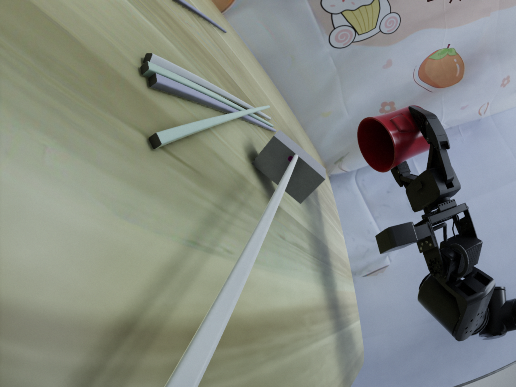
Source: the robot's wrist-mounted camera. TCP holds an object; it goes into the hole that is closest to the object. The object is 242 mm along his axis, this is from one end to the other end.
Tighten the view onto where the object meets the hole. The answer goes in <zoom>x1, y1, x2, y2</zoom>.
<zoom>240, 90, 340, 190</zoom>
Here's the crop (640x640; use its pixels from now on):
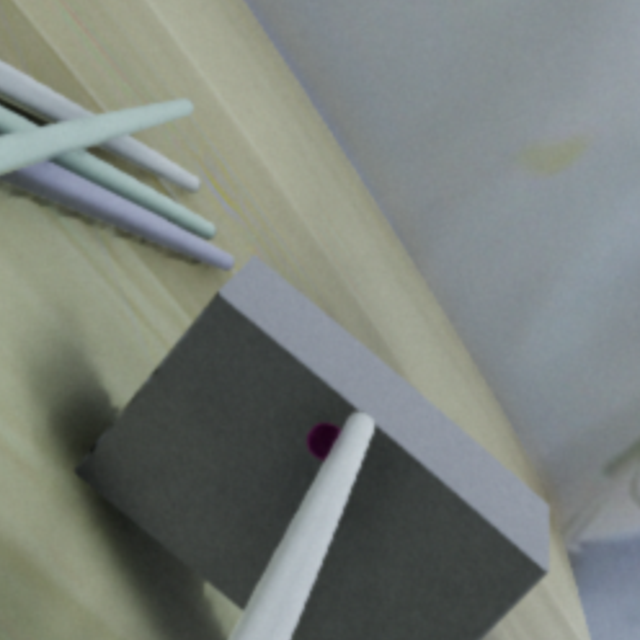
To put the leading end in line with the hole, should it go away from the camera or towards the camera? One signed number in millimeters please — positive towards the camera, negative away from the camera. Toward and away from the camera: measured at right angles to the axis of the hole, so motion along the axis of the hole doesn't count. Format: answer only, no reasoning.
-6.7
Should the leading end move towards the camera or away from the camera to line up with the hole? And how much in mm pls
Away, 6.7 mm
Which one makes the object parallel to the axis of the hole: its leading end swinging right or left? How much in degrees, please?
Left, 1°
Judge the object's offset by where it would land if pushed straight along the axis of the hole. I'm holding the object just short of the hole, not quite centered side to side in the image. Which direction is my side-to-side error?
Rightward.
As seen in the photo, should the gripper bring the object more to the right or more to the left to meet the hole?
It should bring it more to the left.
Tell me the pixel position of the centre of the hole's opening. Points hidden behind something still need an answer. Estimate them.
(326, 441)
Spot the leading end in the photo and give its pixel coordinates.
(361, 423)
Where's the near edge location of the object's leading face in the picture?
(366, 411)
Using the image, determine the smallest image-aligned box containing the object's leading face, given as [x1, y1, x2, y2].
[347, 410, 375, 437]
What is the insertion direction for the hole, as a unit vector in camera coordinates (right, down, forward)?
[0.25, -0.41, 0.87]
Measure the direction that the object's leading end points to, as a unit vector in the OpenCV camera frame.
[0.27, -0.41, 0.87]
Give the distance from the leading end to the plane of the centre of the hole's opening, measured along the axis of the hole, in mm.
6.1 mm
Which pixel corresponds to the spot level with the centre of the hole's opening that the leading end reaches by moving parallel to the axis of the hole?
(365, 412)
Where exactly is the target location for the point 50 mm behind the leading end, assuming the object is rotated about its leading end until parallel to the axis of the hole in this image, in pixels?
(314, 544)
